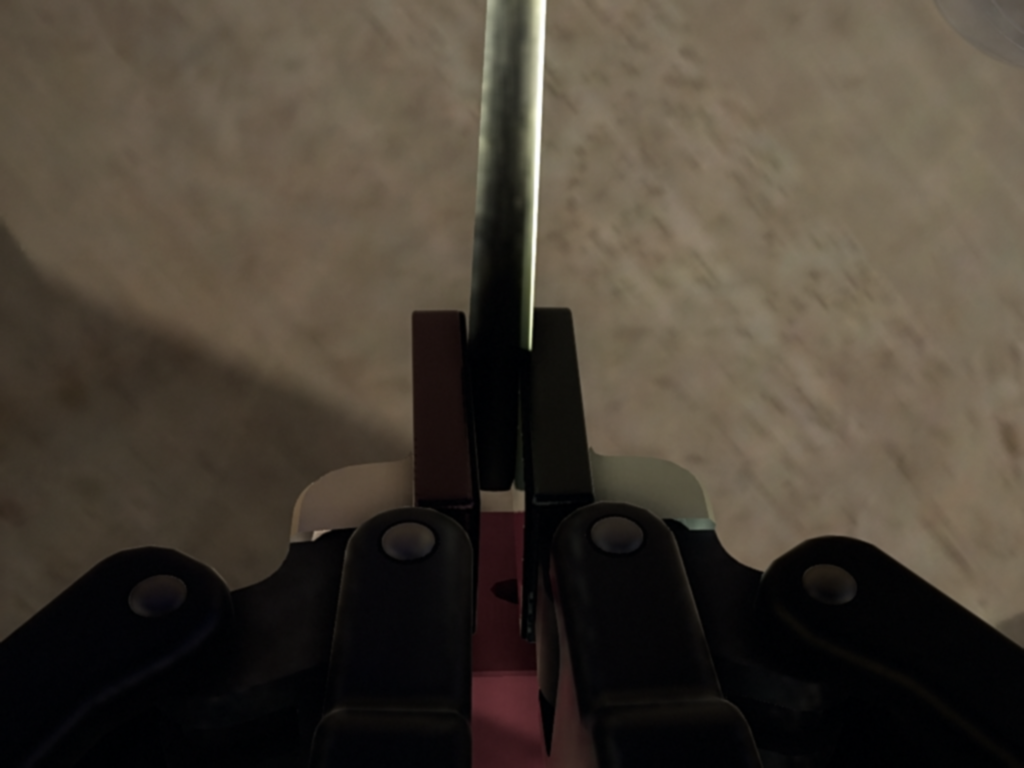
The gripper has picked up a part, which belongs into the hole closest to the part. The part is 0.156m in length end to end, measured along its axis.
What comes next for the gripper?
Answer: Tilt the part's rear end 6° further from the camera, pivoting on its leading end. Shift the part 0.62 cm to the right and 0.26 cm further from the camera. Then slide it straight in.

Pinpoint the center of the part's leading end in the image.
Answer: (492, 489)

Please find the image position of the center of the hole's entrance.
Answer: (535, 592)

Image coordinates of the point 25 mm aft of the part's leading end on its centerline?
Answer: (501, 318)

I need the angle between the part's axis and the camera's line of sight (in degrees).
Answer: 50°

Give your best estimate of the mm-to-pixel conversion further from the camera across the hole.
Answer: 4.8

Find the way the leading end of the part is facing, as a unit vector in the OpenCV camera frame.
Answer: [-0.05, 0.82, 0.57]

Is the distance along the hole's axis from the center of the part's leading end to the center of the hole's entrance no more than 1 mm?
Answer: No

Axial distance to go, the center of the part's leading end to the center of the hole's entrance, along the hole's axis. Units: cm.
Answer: 1.81 cm

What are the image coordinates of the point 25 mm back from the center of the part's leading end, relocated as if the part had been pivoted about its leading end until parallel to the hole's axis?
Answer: (501, 306)

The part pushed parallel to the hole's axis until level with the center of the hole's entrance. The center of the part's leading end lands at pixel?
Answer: (487, 602)

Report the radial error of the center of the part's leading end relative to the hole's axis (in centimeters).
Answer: 0.68 cm
